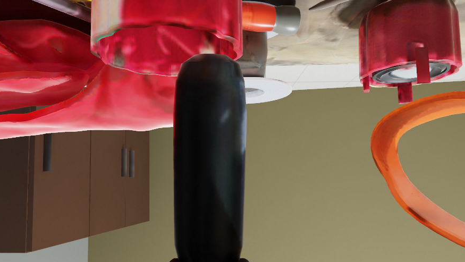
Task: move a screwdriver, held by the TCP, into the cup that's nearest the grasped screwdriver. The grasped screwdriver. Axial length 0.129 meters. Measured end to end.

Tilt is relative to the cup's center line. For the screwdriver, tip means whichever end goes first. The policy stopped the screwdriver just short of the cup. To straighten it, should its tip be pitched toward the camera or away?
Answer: Its tip should be pitched away from the camera.

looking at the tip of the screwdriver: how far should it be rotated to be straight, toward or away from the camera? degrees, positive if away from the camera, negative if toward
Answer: +12°

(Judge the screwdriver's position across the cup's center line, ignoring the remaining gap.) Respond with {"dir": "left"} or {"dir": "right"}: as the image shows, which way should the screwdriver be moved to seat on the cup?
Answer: {"dir": "left"}

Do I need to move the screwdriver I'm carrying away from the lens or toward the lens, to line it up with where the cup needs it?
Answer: I need to move it away from the lens.

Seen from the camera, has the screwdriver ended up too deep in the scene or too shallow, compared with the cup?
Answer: Too shallow
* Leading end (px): (210, 55)
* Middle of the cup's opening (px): (168, 54)
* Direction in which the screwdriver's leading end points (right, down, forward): [0.01, -0.99, -0.12]
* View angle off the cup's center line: 70°
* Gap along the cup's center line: 8.8 mm
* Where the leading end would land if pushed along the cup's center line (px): (210, 25)
